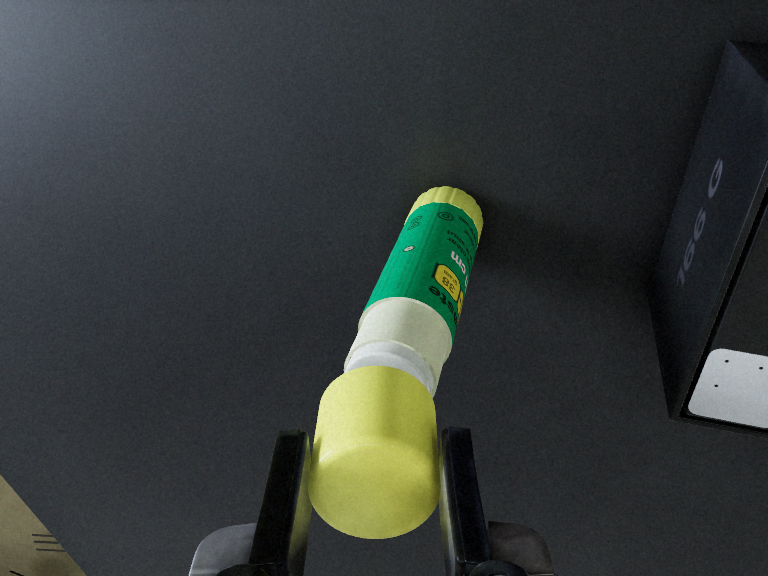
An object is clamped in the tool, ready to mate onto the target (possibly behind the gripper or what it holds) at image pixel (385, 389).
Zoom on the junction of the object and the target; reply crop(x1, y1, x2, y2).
crop(280, 340, 490, 550)
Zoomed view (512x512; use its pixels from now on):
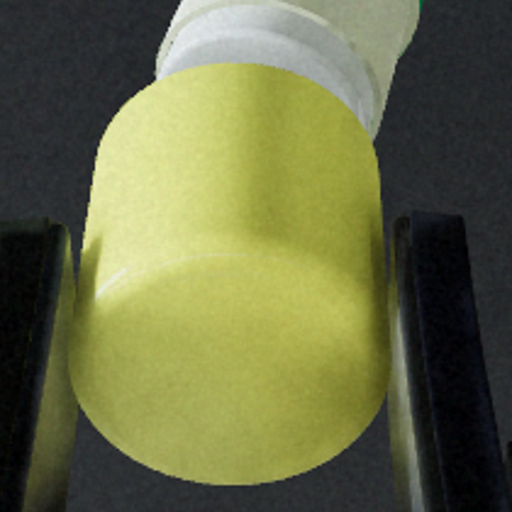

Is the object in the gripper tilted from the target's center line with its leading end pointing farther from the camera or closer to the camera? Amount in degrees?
7.9° farther

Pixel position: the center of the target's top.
(257, 120)

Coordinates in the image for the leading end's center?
(236, 179)

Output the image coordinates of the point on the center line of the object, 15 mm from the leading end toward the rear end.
(233, 272)

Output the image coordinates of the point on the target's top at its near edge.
(286, 39)

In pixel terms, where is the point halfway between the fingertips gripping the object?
(231, 285)

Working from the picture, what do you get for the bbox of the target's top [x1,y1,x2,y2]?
[152, 31, 365, 204]

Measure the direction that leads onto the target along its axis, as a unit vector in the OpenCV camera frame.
[0.23, -0.51, 0.83]

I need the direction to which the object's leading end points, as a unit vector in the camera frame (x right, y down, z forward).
[0.02, -0.46, 0.89]

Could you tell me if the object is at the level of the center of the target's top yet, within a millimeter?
No

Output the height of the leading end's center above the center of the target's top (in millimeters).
10

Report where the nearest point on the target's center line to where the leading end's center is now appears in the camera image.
(236, 178)

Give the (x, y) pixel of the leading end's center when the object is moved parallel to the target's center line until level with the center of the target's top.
(258, 121)
